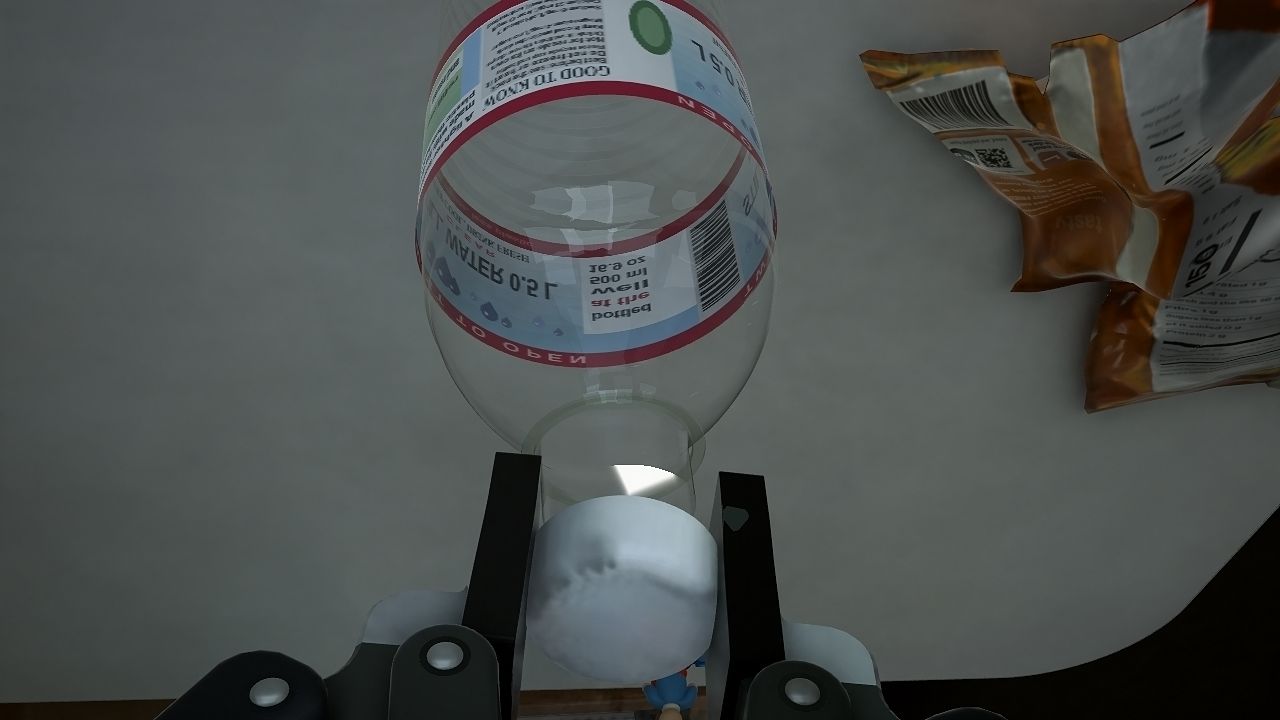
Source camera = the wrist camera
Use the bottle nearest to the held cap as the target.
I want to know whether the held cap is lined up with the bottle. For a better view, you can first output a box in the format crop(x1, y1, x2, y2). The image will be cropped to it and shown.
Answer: crop(500, 440, 770, 710)
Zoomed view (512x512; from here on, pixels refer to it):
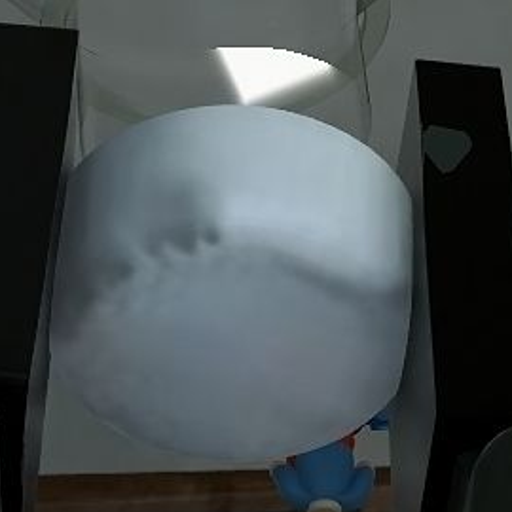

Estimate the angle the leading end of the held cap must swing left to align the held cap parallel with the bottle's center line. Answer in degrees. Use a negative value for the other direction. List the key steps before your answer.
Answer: Leading end at [235, 234]
10 mm back along its center line: [232, 335]
If it were straight, that would be at [247, 350]
The difference has a component of 13.4 px left
At about 13.53 px/mm, that's 13.4 / 13.53 = 1.0 mm
Its rear end leans asin(1.0 / 10) = 6° that way, so its leading end points right
Answer: +6

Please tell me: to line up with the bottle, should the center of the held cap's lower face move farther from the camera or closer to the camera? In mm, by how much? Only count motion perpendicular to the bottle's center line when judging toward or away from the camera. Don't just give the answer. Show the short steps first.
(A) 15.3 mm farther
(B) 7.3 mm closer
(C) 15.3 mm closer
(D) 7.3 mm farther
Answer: Leading end at [235, 234], bottle at [226, 135]
Gap along the axis ≈ 4.3 mm
Pushed straight on, it lands at [230, 188]
Its miss has a component of 52.9 px farther from the camera
Scale that way ≈ 7.28 px/mm
Offset = 52.9 / 7.28 = 7.3 mm
Answer: B

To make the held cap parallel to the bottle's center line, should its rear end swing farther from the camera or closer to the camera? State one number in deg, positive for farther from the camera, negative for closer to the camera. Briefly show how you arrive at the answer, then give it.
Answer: Leading end at [235, 234]
10 mm back along its center line: [232, 335]
If it were straight, that would be at [247, 350]
The difference has a component of 13.6 px closer to the camera
At about 6.78 px/mm, that's 13.6 / 6.78 = 2.0 mm
Its rear end leans asin(2.0 / 10) = 12° that way, so its leading end points farther from the camera
Answer: +12

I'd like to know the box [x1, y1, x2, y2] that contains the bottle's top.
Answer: [78, 46, 372, 216]

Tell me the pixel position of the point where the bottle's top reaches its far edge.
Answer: [234, 216]

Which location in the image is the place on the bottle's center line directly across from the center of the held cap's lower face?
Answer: [231, 182]
